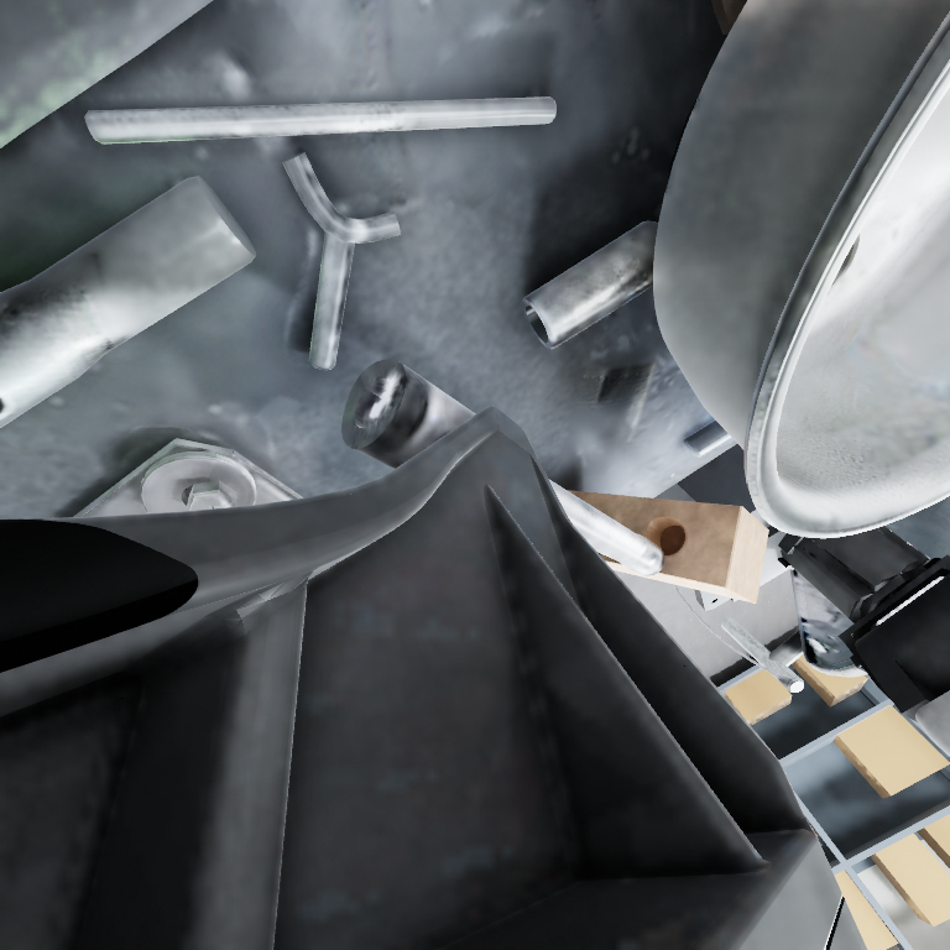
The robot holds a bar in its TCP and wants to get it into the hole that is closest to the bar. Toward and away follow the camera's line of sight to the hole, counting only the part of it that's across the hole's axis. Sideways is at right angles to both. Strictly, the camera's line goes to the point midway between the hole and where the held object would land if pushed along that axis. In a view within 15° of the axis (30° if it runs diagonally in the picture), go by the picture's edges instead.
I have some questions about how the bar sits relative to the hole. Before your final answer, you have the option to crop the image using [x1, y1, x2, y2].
[560, 480, 710, 630]
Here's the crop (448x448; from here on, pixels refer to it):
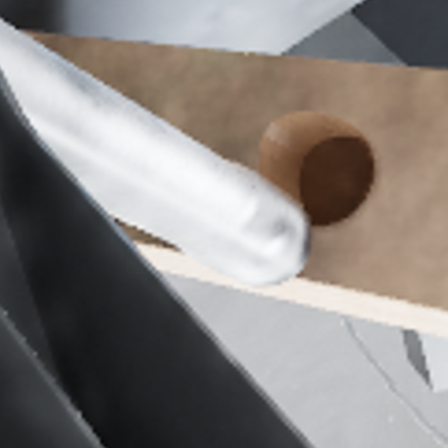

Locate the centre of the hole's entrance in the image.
(312, 166)

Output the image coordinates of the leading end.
(257, 232)

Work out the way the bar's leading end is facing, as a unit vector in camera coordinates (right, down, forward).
[0.64, 0.34, 0.69]

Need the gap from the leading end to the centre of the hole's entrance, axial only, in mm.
3 mm

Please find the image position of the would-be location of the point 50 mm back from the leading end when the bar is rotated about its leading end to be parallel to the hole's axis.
(35, 126)

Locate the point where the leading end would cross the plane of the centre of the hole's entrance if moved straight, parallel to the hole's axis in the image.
(267, 237)

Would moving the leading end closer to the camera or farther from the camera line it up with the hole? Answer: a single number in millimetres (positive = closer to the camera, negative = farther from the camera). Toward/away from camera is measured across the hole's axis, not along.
1

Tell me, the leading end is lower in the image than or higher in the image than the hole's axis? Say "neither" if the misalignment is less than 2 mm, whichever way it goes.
lower

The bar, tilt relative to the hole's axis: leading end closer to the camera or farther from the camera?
farther
